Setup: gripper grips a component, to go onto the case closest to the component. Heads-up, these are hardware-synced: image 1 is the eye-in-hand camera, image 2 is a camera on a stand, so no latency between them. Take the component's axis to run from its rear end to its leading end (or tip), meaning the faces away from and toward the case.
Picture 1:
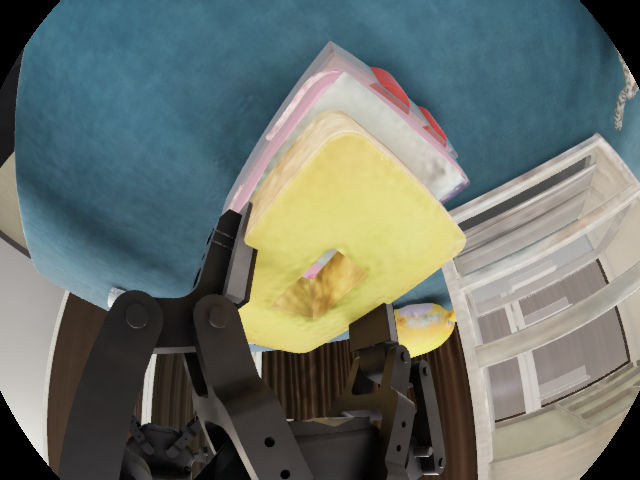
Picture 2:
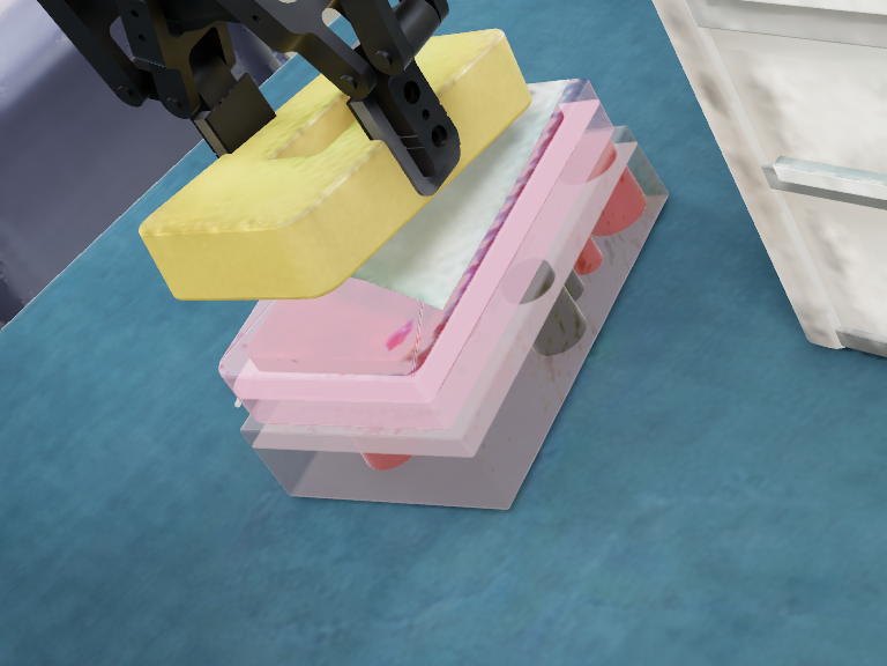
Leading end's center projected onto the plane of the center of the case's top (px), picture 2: [378, 231]
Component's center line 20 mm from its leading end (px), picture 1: [313, 285]
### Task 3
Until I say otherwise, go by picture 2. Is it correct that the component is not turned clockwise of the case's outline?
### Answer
No
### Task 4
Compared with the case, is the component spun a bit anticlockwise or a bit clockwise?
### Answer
clockwise
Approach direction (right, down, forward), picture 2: [0.45, 0.69, 0.57]
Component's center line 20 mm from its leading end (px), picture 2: [329, 140]
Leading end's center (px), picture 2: [357, 198]
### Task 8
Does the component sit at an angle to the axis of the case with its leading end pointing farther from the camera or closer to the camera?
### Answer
Closer
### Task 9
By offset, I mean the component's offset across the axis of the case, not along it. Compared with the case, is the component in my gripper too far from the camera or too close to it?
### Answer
It's too far from the camera.
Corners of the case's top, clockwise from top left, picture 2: [388, 95], [589, 75], [414, 379], [204, 376]
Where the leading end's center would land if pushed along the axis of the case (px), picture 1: [308, 225]
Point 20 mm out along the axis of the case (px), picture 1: [326, 261]
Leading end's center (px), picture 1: [309, 250]
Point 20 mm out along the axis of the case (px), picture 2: [369, 174]
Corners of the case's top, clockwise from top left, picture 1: [340, 65], [472, 185], [317, 289], [211, 260]
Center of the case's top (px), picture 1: [323, 226]
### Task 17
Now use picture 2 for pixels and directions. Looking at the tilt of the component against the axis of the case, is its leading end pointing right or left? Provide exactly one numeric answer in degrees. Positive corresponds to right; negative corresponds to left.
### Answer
-6.4
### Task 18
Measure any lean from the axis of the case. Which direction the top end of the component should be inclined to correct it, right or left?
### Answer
It should be inclined to the left.
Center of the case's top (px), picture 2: [400, 223]
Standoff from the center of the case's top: 14 mm
